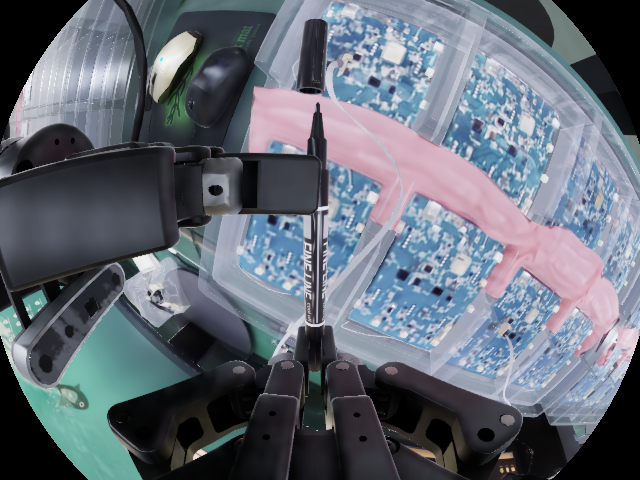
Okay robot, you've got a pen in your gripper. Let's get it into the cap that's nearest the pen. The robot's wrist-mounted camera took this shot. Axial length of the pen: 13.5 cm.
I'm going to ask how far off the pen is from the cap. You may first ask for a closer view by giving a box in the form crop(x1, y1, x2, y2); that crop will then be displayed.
crop(260, 70, 360, 170)
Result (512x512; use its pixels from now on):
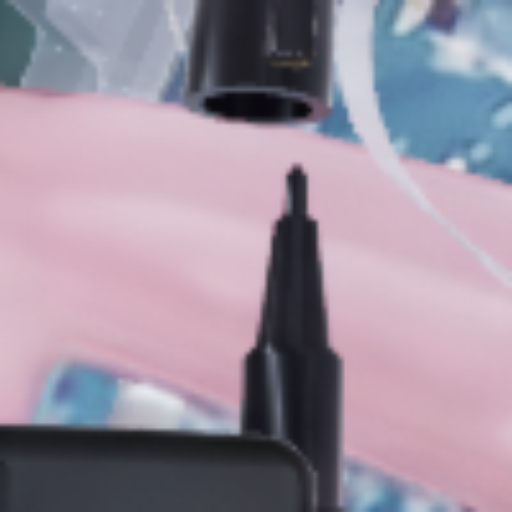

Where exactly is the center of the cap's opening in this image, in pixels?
(257, 107)

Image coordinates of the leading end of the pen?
(296, 165)

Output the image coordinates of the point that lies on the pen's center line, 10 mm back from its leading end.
(294, 293)

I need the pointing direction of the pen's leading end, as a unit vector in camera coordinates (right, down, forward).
[0.02, -0.94, -0.34]

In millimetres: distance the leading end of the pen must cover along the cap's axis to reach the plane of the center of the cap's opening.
4.5 mm

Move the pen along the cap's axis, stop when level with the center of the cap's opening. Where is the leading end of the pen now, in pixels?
(301, 109)

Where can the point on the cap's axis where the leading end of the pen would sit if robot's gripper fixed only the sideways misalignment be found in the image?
(252, 162)

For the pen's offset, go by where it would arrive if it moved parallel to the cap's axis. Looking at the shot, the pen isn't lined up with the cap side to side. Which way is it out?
Right

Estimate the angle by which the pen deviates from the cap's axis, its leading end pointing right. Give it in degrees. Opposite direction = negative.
-3

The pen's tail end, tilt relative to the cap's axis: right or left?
Right
